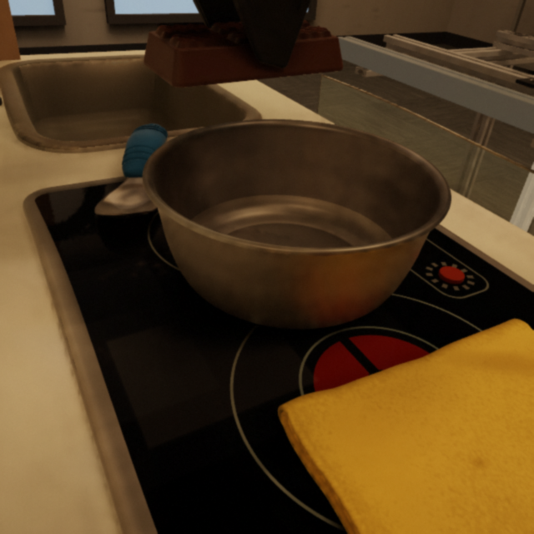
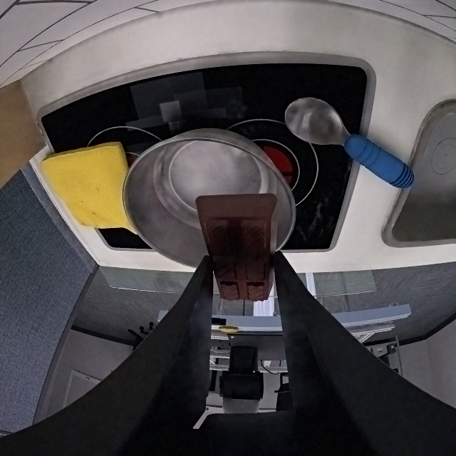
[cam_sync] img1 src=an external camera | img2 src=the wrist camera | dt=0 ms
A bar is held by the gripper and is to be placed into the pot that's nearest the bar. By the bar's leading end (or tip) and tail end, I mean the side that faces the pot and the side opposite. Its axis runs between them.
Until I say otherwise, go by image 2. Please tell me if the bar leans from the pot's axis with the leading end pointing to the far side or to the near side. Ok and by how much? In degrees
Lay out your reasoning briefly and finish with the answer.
If it were straight, the bar would be seen about 52° from end-on
It's seen about 51° from end-on
Its tail end leans 52 - 51 = 1° to the near side, so its leading end points to the far side
Final answer: 1° to the far side
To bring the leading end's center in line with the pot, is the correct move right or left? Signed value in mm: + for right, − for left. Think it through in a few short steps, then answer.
Leading end at [241, 249], pot at [205, 220]
Gap along the axis ≈ 33.2 mm
Pushed straight in, it lands at [244, 207]
Its miss has a component of 36.1 px right
Scale that way ≈ 1.57 px/mm
Offset = 36.1 / 1.57 = 23.0 mm
Final answer: -23.0
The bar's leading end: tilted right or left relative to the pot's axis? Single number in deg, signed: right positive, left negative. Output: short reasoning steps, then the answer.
Leading end at [241, 249]
10 mm back along its center line: [240, 265]
If it were straight, that would be at [240, 265]
The difference has a component of 0.2 px left
At about 2.05 px/mm, that's 0.2 / 2.05 = 0.1 mm
Its tail end leans asin(0.1 / 10) = 1° that way, so its leading end points right
Final answer: 1
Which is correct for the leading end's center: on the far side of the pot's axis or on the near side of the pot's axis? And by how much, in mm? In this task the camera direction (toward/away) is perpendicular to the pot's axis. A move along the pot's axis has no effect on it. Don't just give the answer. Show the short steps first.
Image 2: leading end at [241, 249], pot at [205, 220]
Image 1: leading end at [245, 67], pot at [297, 169]
Let g be the gap along the axis, d the offset away from image 2's camera, and s the offset to the right in image 2
s ≈ 22.9 mm
In image 2 it looks 10.4 mm out along the axis: 0.72 g + 0.69 d - 0.07 s = 10.4
In image 1 it looks -24.1 mm across the axis (right is positive): 0.93 d - 0.37 s = -24.1
Solving: g = 32.8 mm, d = -16.8 mm
Final answer: 16.8 mm to the near side
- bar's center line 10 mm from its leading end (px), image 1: [246, 39]
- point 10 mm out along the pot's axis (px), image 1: [299, 145]
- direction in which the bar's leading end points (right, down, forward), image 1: [-0.05, 0.81, 0.58]
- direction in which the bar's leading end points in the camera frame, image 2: [0.09, -0.71, 0.70]
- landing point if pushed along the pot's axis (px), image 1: [242, 149]
